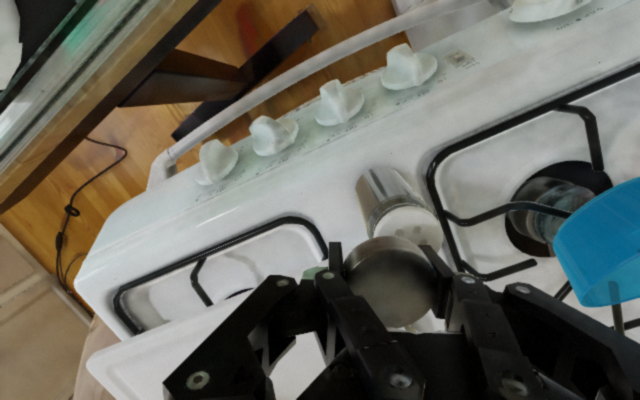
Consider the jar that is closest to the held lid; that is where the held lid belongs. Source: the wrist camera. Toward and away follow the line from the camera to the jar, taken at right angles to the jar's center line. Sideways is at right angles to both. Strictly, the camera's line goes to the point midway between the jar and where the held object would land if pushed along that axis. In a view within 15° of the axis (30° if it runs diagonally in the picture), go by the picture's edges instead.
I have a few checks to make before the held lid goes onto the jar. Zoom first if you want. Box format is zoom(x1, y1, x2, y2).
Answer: zoom(270, 130, 490, 350)
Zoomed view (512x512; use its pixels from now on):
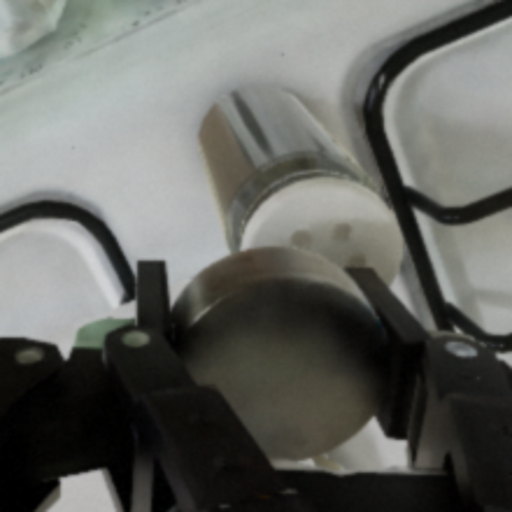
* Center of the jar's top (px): (323, 259)
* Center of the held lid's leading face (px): (266, 336)
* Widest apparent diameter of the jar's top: 162 px
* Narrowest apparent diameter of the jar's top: 138 px
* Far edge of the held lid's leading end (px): (302, 412)
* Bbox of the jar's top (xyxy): [244, 186, 404, 327]
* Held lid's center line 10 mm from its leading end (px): (276, 364)
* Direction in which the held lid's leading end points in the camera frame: [0.01, -0.33, 0.95]
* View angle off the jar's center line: 32°
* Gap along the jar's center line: 25 mm
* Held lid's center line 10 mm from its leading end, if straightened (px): (276, 365)
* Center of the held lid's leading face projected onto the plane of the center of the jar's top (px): (246, 277)
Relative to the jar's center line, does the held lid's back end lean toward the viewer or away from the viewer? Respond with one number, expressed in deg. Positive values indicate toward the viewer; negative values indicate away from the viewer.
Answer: 1
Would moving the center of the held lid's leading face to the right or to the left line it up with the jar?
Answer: Right
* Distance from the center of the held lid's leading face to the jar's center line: 19 mm
